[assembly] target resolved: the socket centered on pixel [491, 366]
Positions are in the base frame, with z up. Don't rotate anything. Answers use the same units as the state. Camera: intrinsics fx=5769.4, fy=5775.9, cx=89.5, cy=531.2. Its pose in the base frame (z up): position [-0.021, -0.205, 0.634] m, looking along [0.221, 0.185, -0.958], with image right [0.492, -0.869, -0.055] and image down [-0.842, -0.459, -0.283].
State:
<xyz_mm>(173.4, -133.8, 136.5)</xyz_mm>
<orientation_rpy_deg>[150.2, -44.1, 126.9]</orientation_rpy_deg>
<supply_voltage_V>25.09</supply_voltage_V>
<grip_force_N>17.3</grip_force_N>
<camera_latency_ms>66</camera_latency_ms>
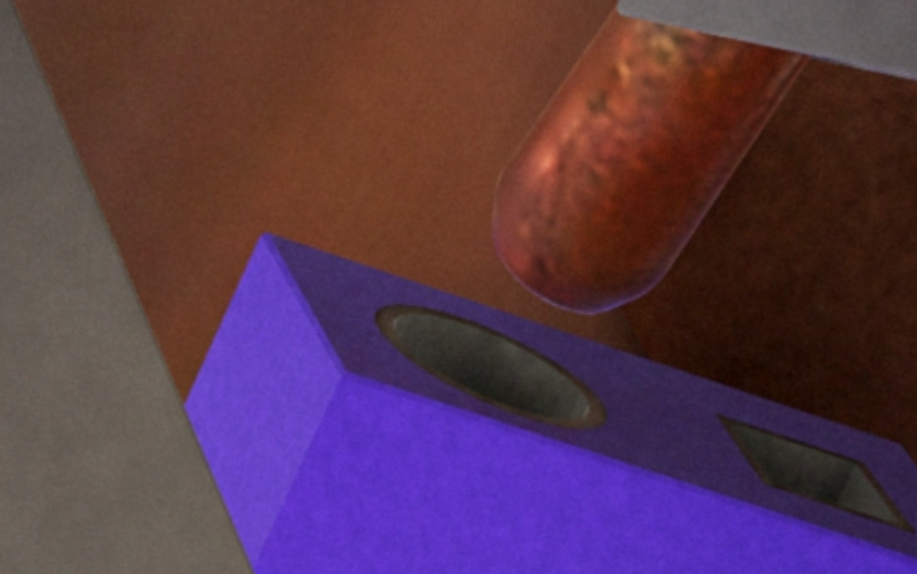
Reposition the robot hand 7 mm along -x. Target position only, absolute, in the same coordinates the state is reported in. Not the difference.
(166.4, -133.8, 136.5)
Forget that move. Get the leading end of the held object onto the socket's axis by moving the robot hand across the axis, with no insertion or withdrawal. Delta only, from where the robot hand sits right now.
(10.0, 3.8, -15.7)
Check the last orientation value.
[150.2, -44.1, 126.9]
